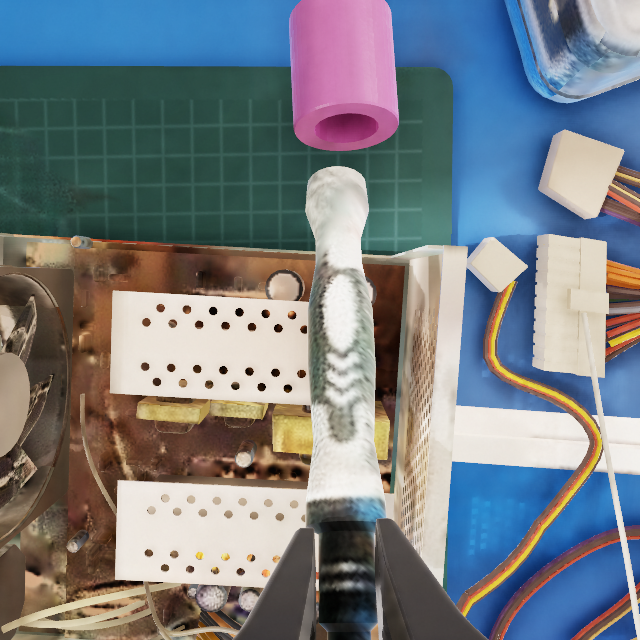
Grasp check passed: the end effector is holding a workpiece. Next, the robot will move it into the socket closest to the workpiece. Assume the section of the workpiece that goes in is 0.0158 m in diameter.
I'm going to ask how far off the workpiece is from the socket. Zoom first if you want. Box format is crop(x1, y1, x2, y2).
crop(160, 90, 540, 470)
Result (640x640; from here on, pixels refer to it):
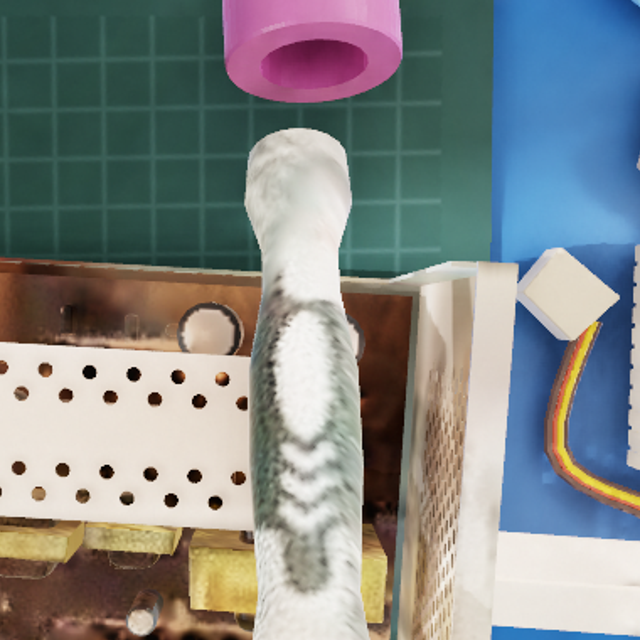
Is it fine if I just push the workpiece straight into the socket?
No. Tilt the workpiece's back end 18° farther from the camera, pivoting on its leading end. Move the workpiece 3.4 mm right. Then slide it straight in.
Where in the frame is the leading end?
(297, 157)
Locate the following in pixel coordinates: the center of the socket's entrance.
(313, 65)
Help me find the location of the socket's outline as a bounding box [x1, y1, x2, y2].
[259, 39, 368, 89]
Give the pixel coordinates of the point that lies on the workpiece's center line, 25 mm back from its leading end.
(300, 298)
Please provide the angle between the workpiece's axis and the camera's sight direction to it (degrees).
51
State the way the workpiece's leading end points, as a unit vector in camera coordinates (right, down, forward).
[-0.01, -0.90, 0.44]
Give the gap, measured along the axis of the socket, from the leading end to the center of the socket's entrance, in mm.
14.7
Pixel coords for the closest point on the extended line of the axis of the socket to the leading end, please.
(319, 156)
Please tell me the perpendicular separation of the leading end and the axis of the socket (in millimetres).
3.4
